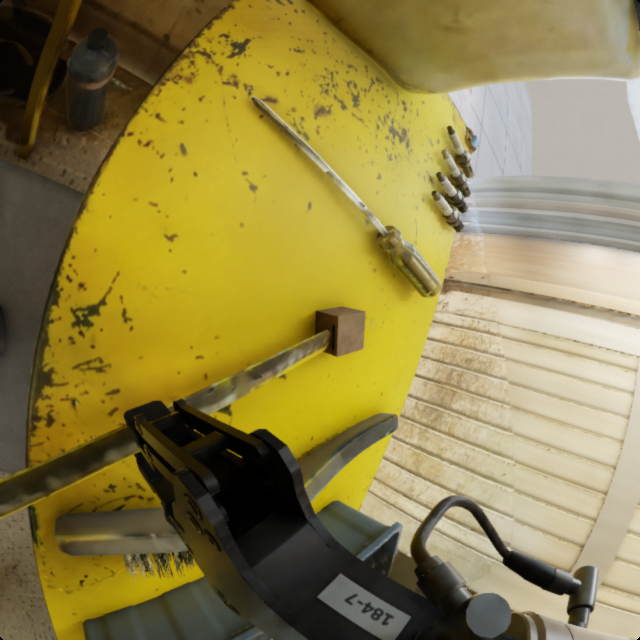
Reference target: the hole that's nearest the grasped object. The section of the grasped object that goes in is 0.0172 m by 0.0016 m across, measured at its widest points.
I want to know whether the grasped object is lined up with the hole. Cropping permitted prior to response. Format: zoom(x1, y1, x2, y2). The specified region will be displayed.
zoom(250, 300, 350, 400)
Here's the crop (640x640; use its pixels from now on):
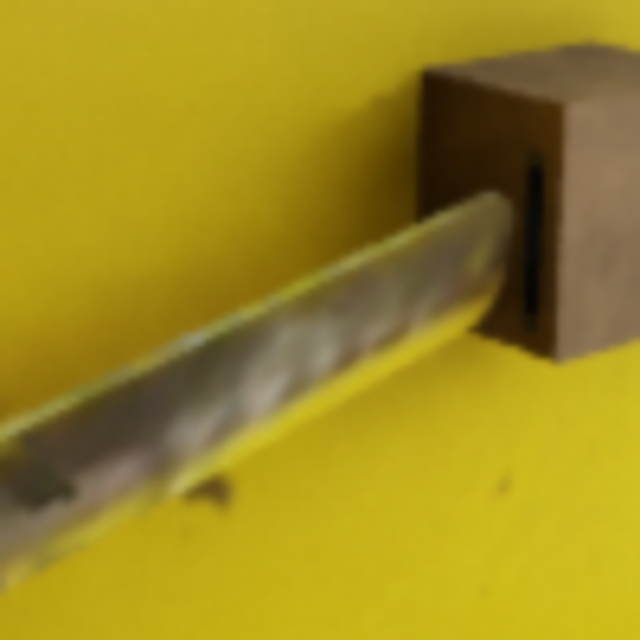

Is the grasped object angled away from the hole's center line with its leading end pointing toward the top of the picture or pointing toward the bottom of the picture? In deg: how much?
8 deg up

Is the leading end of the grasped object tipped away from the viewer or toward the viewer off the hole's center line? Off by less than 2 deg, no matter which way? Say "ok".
Away

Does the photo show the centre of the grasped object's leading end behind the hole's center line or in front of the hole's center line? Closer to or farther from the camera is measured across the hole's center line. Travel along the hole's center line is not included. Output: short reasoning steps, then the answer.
Leading end at (504, 245), hole at (533, 241)
Gap along the axis ≈ 2.2 mm
Pushed straight in, it lands at (517, 242)
Its miss has a component of 15.4 px away from the viewer
Scale that way ≈ 5.64 px/mm
Offset = 15.4 / 5.64 = 2.7 mm
Final answer: Behind

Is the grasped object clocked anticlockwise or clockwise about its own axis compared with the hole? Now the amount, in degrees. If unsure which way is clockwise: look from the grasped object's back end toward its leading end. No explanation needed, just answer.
11 deg clockwise
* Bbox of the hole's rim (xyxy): [523, 165, 543, 316]
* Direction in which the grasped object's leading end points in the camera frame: [0.55, -0.23, 0.80]
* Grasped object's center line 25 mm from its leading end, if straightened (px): (340, 285)
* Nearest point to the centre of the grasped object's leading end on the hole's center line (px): (520, 244)
